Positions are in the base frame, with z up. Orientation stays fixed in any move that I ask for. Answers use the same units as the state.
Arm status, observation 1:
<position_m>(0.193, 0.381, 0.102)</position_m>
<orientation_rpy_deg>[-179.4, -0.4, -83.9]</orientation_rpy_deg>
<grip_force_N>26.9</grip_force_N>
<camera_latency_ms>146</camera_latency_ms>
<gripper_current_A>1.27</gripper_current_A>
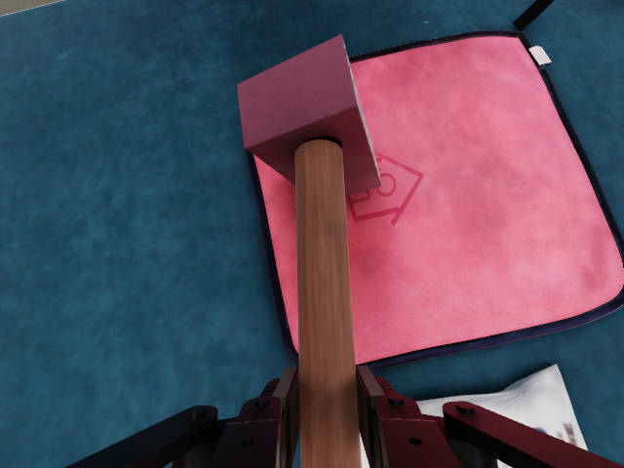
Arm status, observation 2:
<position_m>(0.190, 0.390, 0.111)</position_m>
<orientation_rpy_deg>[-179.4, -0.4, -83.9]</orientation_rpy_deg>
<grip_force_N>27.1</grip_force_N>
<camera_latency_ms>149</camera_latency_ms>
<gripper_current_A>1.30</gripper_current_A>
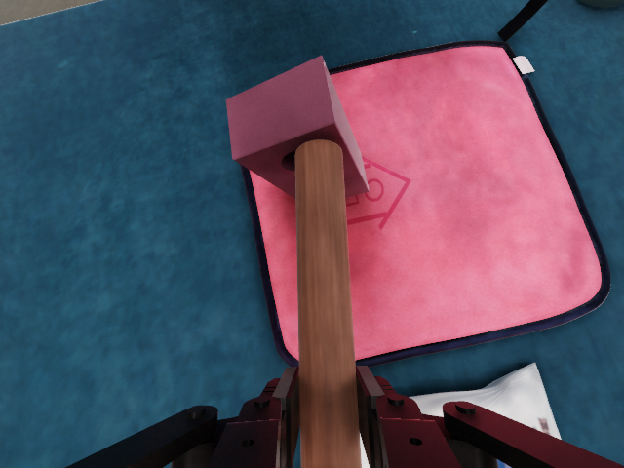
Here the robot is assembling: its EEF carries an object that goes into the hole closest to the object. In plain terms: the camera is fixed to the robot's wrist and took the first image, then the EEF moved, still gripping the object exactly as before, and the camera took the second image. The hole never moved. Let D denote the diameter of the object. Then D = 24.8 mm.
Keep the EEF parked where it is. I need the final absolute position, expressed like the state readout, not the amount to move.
(0.190, 0.390, 0.111)
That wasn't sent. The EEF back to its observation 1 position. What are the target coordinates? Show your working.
Now at (0.190, 0.390, 0.111)
Move by (0.003, -0.009, -0.009)
x: 0.190 + 0.003 = 0.193
y: 0.390 - 0.009 = 0.381
z: 0.111 - 0.009 = 0.102
Answer: (0.193, 0.381, 0.102)
